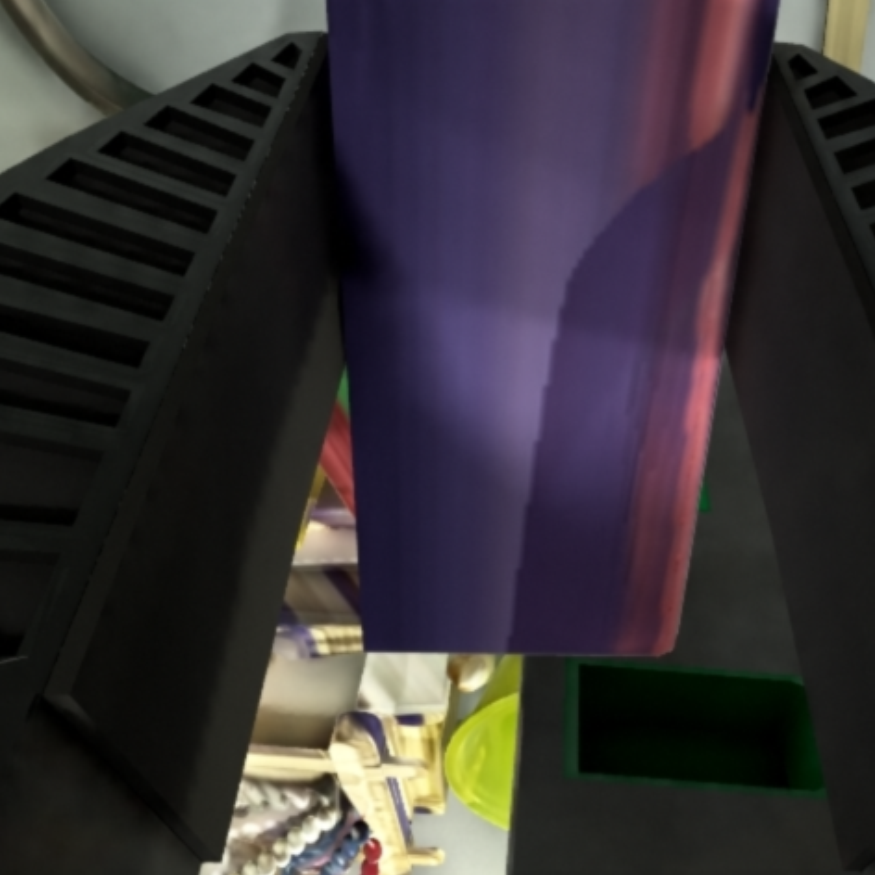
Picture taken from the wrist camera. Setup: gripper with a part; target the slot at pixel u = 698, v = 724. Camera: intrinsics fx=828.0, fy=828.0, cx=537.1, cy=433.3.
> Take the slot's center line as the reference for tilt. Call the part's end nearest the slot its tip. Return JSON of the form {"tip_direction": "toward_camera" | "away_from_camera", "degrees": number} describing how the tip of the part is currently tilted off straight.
{"tip_direction": "toward_camera", "degrees": 7}
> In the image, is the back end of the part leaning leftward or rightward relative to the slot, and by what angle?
Leftward, 3°
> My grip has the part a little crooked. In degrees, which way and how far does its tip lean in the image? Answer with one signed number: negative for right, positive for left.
-3°
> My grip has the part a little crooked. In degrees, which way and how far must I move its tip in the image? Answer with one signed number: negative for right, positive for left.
3°
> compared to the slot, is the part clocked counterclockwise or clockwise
counterclockwise
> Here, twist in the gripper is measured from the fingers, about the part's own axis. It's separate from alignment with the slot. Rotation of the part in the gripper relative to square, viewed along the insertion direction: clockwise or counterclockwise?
Counterclockwise
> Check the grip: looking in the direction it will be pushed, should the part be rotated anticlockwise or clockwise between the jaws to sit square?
It should be rotated clockwise between the jaws.
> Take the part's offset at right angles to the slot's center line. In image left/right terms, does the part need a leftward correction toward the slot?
No
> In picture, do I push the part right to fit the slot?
Yes
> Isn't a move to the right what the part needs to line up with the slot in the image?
Yes
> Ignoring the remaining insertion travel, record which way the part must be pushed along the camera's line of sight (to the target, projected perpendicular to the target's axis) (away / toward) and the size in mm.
Away, 13.4 mm
